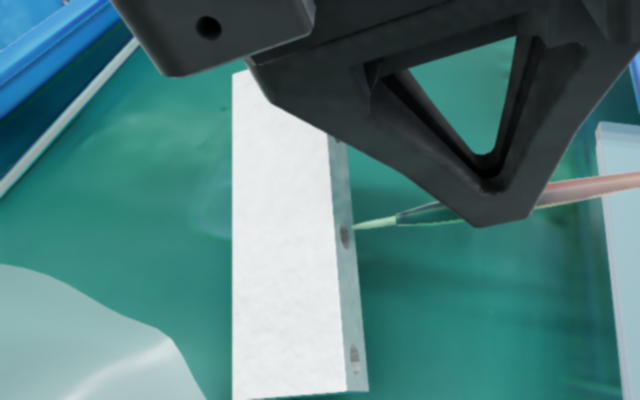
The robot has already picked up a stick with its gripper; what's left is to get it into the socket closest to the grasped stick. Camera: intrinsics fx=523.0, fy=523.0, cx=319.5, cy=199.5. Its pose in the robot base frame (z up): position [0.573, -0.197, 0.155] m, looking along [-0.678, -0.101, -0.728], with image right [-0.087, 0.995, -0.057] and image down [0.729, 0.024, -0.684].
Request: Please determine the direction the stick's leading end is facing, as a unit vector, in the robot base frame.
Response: [0.00, -0.96, -0.29]

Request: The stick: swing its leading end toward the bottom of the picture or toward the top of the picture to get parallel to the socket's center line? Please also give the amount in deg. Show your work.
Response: Leading end at (351, 227)
50 mm back along its center line: (538, 196)
If it were straight, that would be at (538, 192)
The difference has a component of 4.1 px toward the bottom of the picture
At about 3.95 px/mm, that's 4.1 / 3.95 = 1.0 mm
Its tail end leans asin(1.0 / 50) = 1° that way, so its leading end points toward the top of the picture
Answer: down, 1 deg

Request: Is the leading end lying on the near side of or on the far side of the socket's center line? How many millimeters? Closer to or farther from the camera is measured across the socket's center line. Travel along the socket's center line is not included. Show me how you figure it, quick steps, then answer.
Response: Leading end at (351, 227), socket at (344, 236)
Gap along the axis ≈ 2.2 mm
Pushed straight in, it lands at (344, 228)
Its miss has a component of 1.5 px to the far side
Scale that way ≈ 1.05 px/mm
Offset = 1.5 / 1.05 = 1.4 mm
Answer: far side, 1.4 mm

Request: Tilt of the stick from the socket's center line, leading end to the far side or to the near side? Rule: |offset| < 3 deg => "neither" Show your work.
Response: If it were straight, the stick would be seen about 74° from end-on
It's seen about 75° from end-on
Its tail end leans 75 - 74 = 1° to the far side, so its leading end points to the near side
Answer: neither

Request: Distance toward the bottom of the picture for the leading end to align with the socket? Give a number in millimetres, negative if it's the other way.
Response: 2.0

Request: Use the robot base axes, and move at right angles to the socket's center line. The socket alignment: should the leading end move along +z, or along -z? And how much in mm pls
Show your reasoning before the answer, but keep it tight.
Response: Move toward the bottom of the picture ≈ 2.0 mm, along [0.75, 0.21, -0.63]
Move to the far side ≈ -1.5 mm, along [-0.67, 0.24, -0.71]
z: 2.0 × -0.63 + -1.5 × -0.71 = -0.2 mm
Answer: -z, 0.2 mm
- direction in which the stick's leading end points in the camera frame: [-0.93, 0.18, 0.31]
